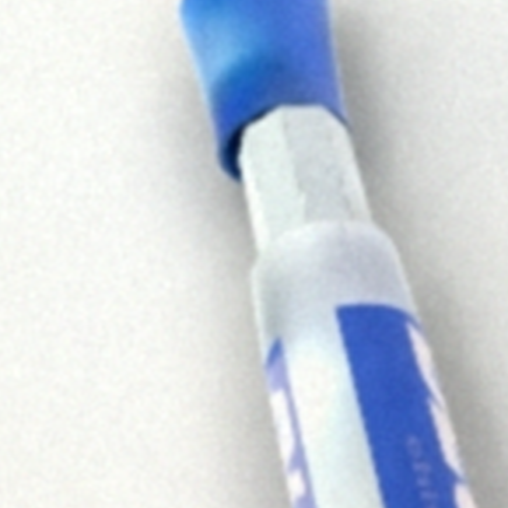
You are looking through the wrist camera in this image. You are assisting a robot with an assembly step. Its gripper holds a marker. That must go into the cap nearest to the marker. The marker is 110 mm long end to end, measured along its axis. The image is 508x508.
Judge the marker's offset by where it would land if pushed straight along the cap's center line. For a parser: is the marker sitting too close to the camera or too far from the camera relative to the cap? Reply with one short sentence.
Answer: It is too close to the camera.
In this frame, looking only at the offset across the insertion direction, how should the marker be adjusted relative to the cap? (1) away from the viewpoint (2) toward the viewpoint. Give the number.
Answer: 1
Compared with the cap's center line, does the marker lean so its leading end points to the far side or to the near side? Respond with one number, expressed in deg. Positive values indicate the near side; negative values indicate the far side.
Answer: -4
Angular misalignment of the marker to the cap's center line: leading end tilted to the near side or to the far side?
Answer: far side
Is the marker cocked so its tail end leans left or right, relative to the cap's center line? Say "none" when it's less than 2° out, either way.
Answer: none
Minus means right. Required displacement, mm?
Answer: 1.0 mm
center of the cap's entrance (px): (285, 147)
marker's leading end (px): (292, 143)
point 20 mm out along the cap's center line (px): (315, 287)
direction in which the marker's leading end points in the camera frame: [-0.20, -0.72, 0.66]
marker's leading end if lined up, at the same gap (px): (286, 154)
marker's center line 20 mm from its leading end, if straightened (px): (324, 284)
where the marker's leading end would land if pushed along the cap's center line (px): (291, 136)
